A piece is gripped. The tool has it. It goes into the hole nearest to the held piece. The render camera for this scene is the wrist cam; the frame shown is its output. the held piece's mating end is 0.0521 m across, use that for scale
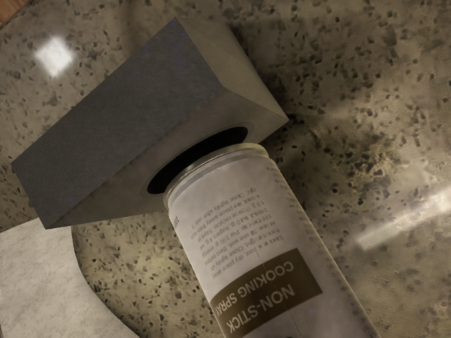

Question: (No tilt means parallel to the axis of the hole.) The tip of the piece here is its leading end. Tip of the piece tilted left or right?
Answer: Right
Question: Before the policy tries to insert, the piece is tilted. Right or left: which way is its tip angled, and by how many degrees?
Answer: Right, 4.3 degrees
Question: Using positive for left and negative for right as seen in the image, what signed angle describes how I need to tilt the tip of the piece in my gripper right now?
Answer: 4.3°
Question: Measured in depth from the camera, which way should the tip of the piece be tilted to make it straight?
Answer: Toward the camera
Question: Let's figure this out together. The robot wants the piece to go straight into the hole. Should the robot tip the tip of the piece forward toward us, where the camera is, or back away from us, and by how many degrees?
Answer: Forward toward us, 12.2 degrees.
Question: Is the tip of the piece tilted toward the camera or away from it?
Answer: away
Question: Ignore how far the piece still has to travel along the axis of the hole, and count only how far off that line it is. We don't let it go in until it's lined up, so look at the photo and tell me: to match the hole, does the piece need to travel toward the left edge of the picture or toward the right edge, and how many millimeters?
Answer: Toward the left edge, 2.5 mm
